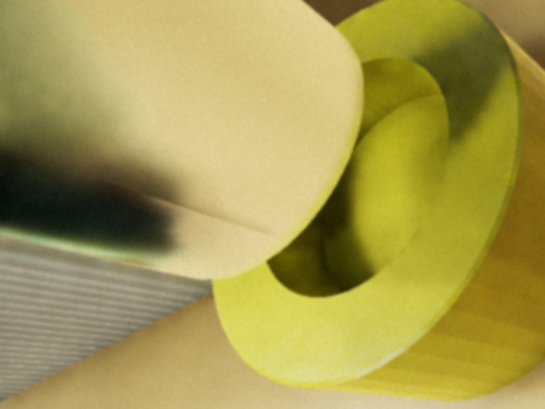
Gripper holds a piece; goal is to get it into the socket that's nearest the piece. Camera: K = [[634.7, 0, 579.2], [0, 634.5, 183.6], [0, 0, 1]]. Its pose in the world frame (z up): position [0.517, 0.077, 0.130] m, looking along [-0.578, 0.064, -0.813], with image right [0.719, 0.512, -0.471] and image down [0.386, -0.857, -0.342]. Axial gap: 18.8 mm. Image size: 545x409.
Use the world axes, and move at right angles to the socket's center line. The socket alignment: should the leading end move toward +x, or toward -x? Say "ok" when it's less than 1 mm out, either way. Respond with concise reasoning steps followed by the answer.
Move toward the bottom of the picture ≈ -2.9 mm, along [0.14, -0.99, 0.00]
Move away from the viewer ≈ 4.1 mm, along [-0.99, -0.14, 0.00]
x: -2.9 × 0.14 + 4.1 × -0.99 = -4.5 mm
Final answer: -x

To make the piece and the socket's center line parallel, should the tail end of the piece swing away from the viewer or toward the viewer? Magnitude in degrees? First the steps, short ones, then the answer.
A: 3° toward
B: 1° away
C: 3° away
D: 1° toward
Leading end at (276, 154)
30 mm back along its center line: (107, 70)
If it were straight, that would be at (107, 79)
The difference has a component of 4.8 px away from the viewer
At about 2.61 px/mm, that's 4.8 / 2.61 = 1.8 mm
Its tail end leans asin(1.8 / 30) = 3° that way, so its leading end points toward the viewer
Final answer: A

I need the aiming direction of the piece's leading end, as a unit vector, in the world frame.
[0.07, -0.03, -1.00]

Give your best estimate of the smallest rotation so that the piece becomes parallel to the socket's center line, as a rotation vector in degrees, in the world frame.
[2, 4, 0]

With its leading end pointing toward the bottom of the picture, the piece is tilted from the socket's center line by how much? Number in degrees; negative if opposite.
+2

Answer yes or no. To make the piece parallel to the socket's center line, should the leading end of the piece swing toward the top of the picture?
Yes

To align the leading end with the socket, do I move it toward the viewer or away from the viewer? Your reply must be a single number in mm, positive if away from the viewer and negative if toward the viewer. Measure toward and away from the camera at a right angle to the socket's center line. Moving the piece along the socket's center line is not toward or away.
+4.1

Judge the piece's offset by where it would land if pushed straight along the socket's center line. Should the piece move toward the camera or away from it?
away

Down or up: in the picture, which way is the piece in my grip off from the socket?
down

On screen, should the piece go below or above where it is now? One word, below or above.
above

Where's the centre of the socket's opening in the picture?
(347, 170)

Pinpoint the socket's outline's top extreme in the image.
(404, 59)

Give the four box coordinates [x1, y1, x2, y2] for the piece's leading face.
[194, 46, 369, 277]

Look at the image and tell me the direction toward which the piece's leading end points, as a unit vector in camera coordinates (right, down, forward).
[0.50, 0.39, 0.77]

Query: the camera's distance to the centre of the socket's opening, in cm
14.8 cm

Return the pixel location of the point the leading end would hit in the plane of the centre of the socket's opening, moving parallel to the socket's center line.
(352, 187)
